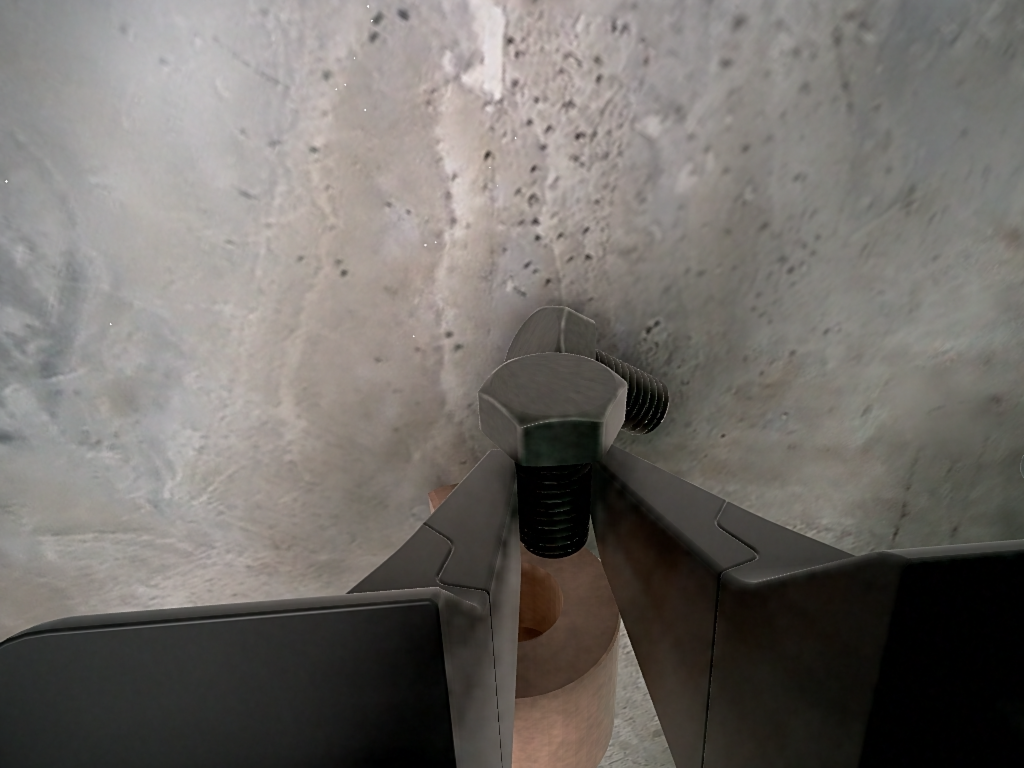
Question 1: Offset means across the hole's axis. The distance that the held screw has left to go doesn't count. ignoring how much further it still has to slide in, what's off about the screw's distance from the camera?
it's too far
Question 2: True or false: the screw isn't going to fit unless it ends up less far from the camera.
True
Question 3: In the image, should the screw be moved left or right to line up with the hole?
Left
